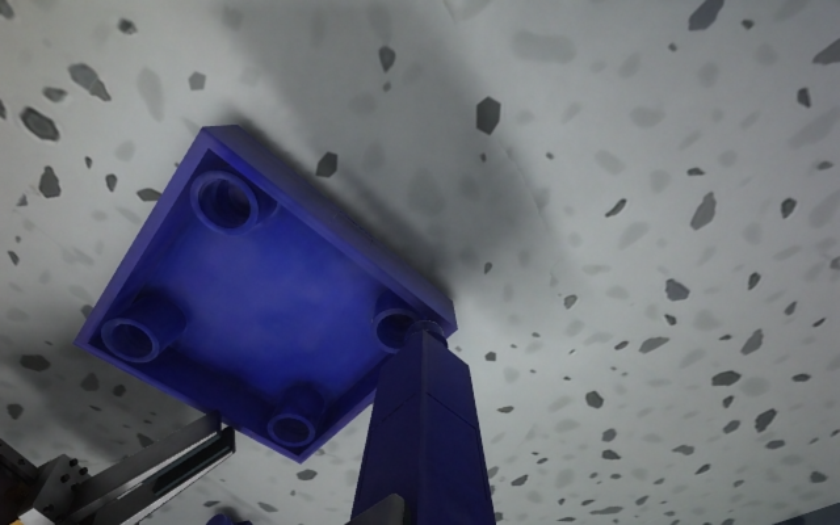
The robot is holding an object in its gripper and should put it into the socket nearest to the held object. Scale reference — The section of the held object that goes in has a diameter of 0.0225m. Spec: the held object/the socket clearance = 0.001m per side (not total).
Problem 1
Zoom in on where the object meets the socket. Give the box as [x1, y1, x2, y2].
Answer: [290, 270, 520, 500]
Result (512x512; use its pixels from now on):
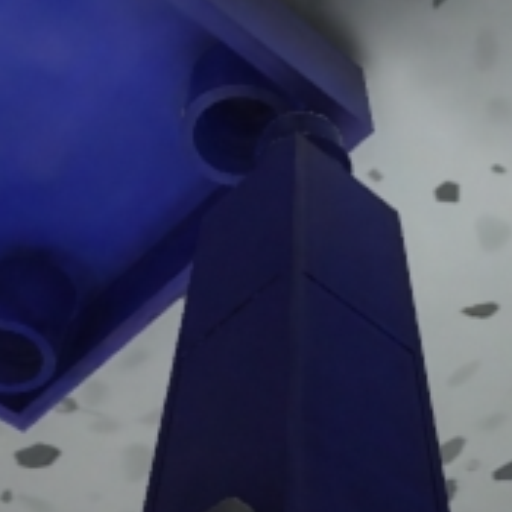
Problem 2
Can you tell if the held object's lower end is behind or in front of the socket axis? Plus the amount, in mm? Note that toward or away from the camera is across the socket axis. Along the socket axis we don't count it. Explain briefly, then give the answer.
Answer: Leading end at (301, 145), socket at (240, 137)
Gap along the axis ≈ 11.8 mm
Pushed straight in, it lands at (300, 117)
Its miss has a component of 21.5 px toward the viewer
Scale that way ≈ 3.16 px/mm
Offset = 21.5 / 3.16 = 6.8 mm
Final answer: 6.8 mm in front
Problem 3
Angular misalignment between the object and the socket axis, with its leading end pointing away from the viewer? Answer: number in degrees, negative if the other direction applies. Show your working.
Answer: If it were straight, the object would be seen about 37° from end-on
It's seen about 34° from end-on
Its rear end leans 37 - 34 = 3° toward the viewer, so its leading end points away from the viewer
Final answer: 3
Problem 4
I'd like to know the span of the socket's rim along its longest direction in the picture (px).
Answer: 94
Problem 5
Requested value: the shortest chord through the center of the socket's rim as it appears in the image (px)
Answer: 77
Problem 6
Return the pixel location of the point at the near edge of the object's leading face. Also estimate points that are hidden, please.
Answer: (303, 108)
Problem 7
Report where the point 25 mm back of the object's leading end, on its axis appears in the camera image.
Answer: (300, 212)
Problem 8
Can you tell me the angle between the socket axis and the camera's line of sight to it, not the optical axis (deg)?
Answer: 36
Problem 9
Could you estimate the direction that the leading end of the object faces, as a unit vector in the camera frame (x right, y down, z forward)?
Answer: [0.02, -0.37, 0.93]
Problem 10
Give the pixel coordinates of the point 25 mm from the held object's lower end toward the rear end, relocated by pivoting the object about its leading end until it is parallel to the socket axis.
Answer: (303, 216)
